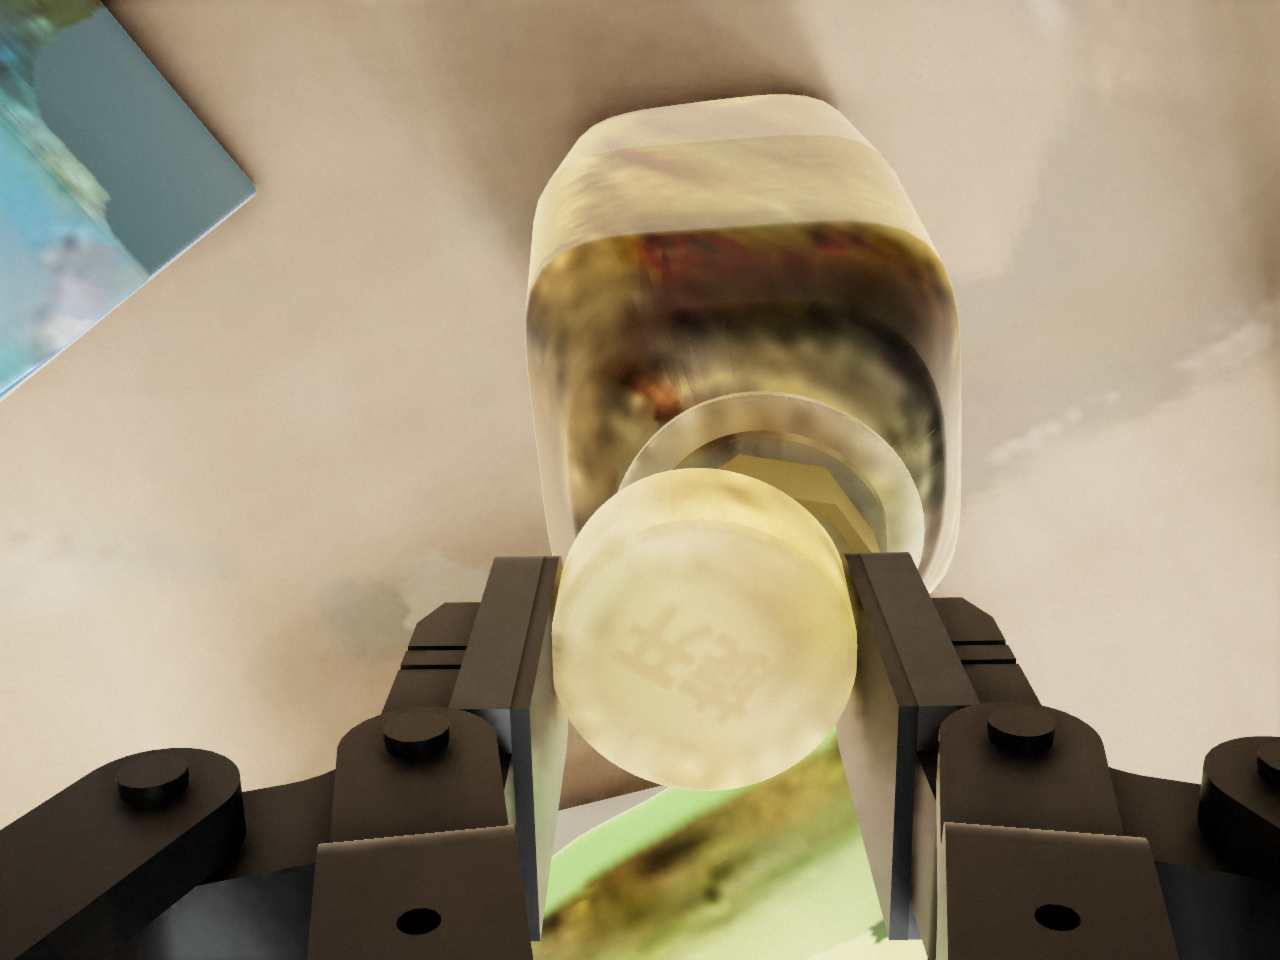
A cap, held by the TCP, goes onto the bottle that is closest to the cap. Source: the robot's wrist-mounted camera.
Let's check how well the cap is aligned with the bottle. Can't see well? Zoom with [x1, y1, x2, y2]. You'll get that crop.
[310, 210, 930, 830]
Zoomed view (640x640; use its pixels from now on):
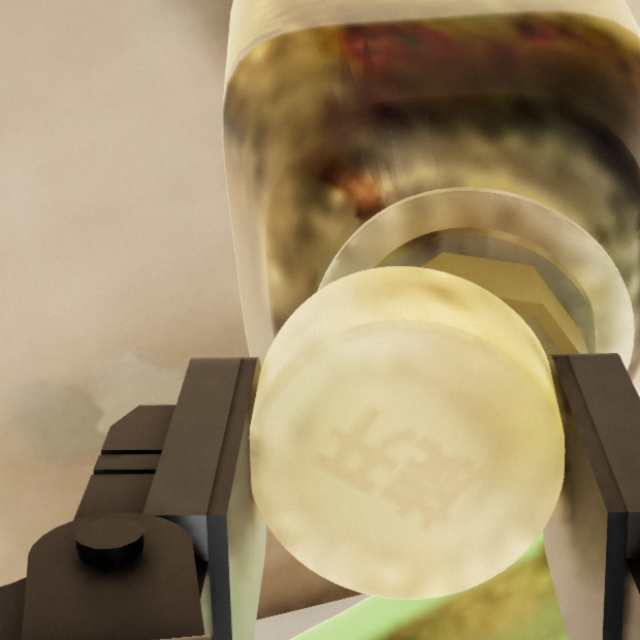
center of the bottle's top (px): (474, 400)
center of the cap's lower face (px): (404, 401)
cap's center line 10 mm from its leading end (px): (410, 442)
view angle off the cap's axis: 22.8°
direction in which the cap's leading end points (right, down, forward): [-0.01, -0.31, 0.95]
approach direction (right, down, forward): [0.01, -0.37, 0.93]
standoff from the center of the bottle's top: 2.1 mm
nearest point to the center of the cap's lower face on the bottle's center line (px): (475, 409)
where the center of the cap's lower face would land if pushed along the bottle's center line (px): (404, 392)
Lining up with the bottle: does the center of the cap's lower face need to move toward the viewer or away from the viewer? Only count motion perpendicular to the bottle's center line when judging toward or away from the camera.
away
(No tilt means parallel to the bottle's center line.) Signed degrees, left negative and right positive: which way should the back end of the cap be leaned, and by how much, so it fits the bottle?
-2.0°
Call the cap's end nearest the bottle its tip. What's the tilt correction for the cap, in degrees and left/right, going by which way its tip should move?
2.0° right
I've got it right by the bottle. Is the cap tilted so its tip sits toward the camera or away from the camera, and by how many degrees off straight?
Tip away from the camera, 3.7°
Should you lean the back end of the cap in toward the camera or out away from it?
away
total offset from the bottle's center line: 7.3 mm
